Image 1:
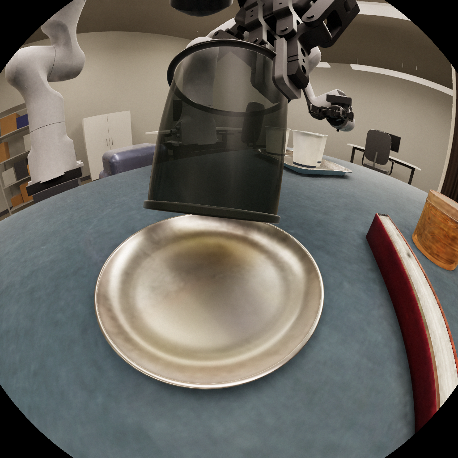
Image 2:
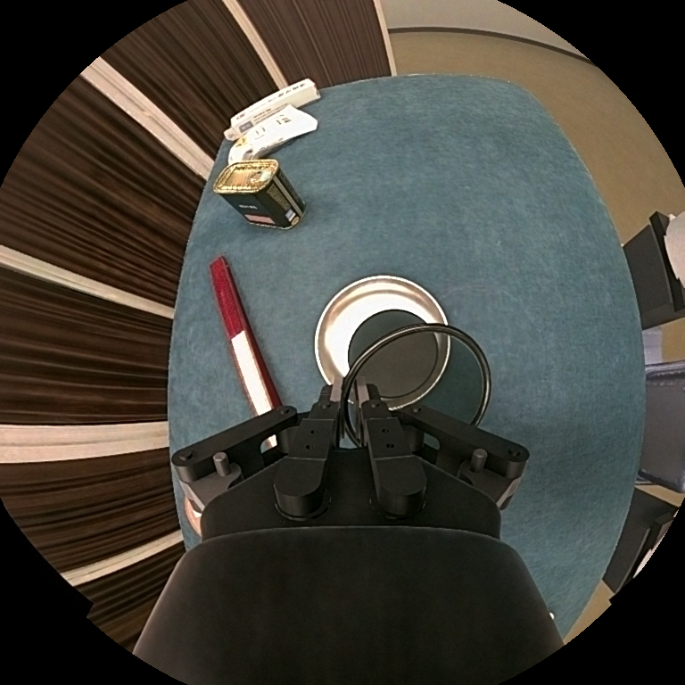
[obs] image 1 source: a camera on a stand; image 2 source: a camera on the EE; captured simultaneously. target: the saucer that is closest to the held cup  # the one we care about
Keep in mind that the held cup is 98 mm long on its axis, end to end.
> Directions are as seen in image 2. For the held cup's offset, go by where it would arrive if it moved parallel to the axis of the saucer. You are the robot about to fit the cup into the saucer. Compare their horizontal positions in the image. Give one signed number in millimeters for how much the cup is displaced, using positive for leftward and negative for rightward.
-14 mm
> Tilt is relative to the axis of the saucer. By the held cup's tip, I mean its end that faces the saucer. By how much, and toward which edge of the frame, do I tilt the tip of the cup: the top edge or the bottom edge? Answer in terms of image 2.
23° toward the bottom edge
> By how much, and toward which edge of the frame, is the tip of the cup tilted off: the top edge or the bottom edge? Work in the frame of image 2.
23° toward the top edge
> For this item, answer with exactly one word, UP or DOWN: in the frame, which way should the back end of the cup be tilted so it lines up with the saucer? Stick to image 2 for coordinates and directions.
UP
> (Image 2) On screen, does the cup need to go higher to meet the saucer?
Yes
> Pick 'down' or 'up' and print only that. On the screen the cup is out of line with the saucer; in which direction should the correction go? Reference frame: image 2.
up
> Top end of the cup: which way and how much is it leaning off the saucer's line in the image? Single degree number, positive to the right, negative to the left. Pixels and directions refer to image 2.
14°
